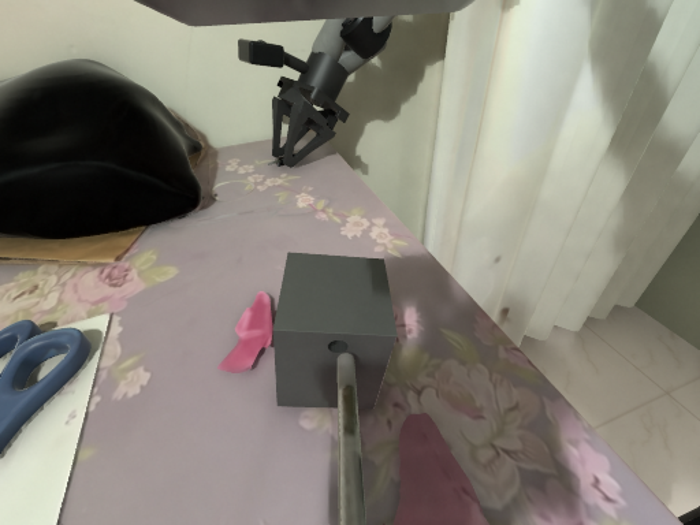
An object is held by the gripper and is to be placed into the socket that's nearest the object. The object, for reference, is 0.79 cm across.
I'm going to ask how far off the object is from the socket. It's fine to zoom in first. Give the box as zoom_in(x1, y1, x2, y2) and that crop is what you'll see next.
zoom_in(290, 310, 430, 450)
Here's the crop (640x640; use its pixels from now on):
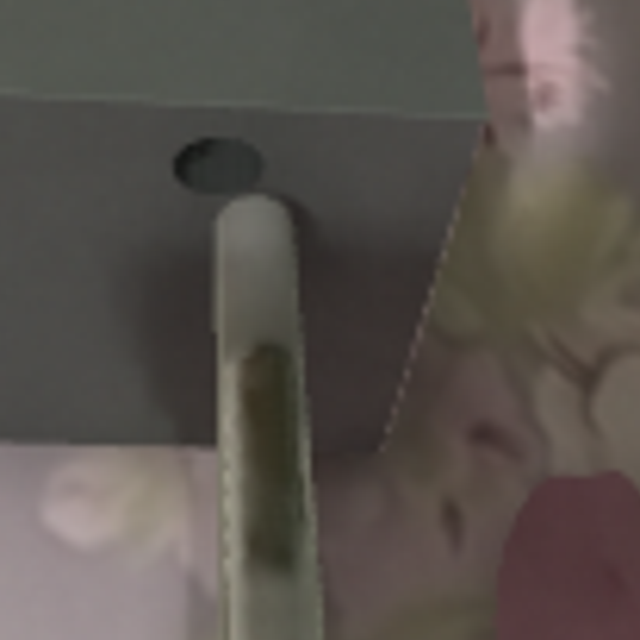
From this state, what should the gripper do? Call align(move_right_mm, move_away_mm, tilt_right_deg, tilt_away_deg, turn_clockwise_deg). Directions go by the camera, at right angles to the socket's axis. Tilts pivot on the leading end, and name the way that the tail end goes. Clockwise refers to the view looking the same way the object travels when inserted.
align(-3.7, -2.9, -1, 14, 0)
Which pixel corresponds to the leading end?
(254, 225)
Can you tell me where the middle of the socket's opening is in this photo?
(218, 166)
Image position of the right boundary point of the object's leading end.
(292, 224)
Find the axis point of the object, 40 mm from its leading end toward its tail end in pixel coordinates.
(268, 576)
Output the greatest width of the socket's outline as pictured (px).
92 px
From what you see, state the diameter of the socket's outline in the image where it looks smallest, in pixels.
57 px
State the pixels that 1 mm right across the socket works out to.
9.5
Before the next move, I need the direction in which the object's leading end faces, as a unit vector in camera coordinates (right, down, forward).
[-0.04, -0.43, 0.90]
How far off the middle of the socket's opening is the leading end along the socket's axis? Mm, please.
5.1 mm
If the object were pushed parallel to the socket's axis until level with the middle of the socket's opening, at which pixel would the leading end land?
(253, 183)
